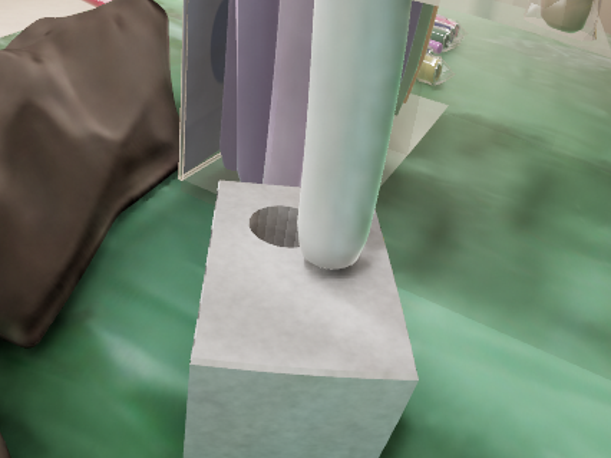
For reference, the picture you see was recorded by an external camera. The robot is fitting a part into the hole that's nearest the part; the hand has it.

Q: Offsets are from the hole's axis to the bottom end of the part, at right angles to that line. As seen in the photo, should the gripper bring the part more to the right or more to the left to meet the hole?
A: It should bring it more to the left.
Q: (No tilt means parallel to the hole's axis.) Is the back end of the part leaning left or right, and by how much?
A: Left, 2°
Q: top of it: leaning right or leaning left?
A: left
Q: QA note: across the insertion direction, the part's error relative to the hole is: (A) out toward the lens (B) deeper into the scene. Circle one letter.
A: A
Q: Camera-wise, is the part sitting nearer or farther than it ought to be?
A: nearer
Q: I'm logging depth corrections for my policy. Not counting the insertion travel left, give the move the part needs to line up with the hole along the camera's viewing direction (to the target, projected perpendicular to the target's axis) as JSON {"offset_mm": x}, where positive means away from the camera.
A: {"offset_mm": 8}
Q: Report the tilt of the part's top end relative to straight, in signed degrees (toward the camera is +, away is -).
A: +2°
